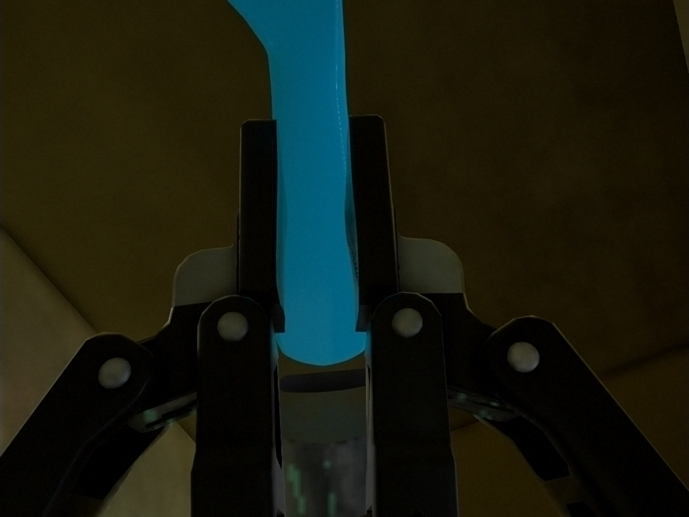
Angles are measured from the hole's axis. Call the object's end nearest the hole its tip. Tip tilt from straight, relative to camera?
10° away from the camera.
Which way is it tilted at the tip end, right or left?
left
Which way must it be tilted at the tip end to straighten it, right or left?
right
